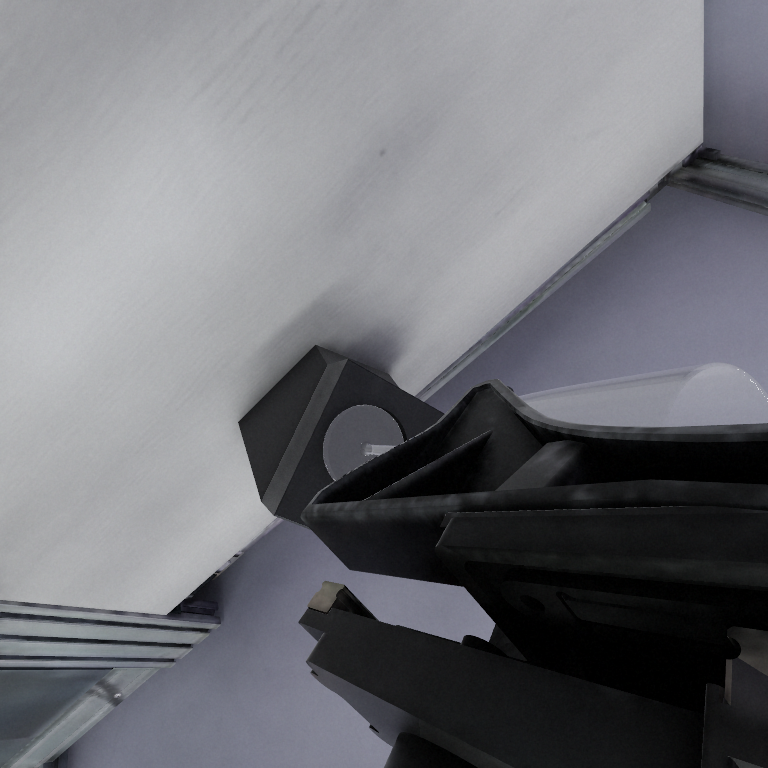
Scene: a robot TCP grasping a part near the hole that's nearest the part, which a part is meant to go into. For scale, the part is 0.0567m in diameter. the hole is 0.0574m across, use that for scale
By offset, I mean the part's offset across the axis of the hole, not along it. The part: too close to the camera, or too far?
Too close
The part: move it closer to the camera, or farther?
Farther
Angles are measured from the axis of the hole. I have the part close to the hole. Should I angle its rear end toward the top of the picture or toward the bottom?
Bottom
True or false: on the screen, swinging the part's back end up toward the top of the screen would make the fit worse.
True
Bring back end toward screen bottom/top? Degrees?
Toward screen bottom, 3°
